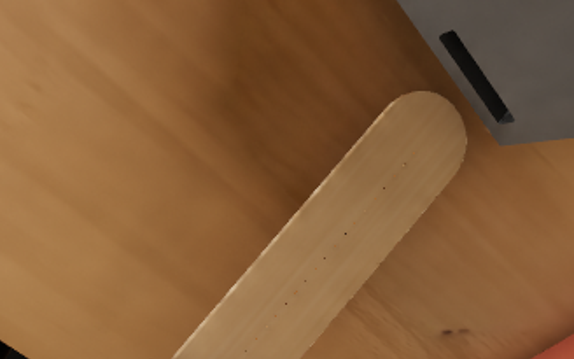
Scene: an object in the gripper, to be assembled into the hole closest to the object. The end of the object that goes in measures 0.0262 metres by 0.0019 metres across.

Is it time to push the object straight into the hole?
Not yet. Tilt the object's back end 6° towards the camera, pivoting on its leading end. Turn it 3° clockwise, as seen from its back end. Move the object 7.6 mm towards the camera. Then push it straight in.
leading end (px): (451, 106)
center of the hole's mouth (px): (477, 79)
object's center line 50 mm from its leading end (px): (326, 252)
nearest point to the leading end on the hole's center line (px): (469, 89)
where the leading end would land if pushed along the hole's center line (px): (459, 97)
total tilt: 6°
